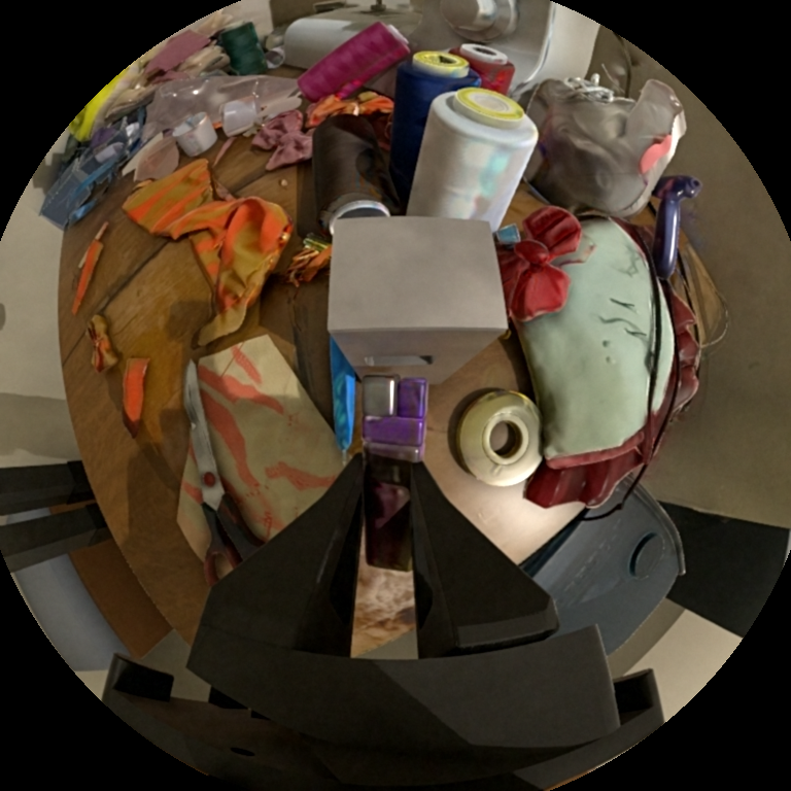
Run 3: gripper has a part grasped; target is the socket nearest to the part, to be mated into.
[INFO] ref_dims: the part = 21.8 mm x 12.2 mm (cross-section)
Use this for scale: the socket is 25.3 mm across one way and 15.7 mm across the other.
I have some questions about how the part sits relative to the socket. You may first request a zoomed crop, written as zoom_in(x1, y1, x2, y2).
zoom_in(170, 280, 530, 640)
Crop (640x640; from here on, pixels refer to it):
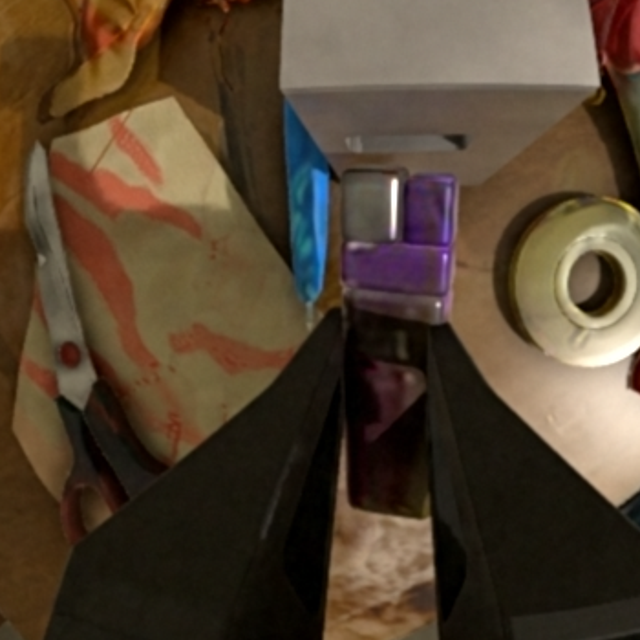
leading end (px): [399, 167]
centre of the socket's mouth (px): [409, 144]
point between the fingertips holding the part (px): [385, 328]
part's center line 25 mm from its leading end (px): [396, 291]
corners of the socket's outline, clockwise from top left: [344, 137], [476, 134], [465, 150], [350, 153]
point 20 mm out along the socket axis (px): [412, 241]
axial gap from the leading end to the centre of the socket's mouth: 6 mm
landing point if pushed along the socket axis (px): [399, 138]
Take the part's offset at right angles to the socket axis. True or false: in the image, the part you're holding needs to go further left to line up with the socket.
False
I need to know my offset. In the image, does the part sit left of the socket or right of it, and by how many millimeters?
Left of it, 2 mm
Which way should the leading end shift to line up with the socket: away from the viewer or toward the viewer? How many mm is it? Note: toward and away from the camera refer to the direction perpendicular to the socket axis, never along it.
5 mm away
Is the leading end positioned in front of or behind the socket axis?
in front
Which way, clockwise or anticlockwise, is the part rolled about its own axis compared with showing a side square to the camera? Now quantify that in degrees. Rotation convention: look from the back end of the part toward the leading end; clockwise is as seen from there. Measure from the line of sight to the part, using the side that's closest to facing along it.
11° anticlockwise
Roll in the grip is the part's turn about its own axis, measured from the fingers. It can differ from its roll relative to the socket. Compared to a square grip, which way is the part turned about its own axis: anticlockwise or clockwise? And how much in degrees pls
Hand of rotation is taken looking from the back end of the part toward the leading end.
11° anticlockwise
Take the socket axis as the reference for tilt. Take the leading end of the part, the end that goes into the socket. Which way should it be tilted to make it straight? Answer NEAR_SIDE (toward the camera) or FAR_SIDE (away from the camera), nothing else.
FAR_SIDE
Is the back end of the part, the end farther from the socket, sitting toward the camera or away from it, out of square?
Away from it
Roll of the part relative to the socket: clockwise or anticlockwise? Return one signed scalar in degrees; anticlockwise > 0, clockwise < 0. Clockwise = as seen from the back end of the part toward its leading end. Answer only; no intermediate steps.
12
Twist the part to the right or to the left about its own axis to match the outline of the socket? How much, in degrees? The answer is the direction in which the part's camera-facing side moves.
12° right
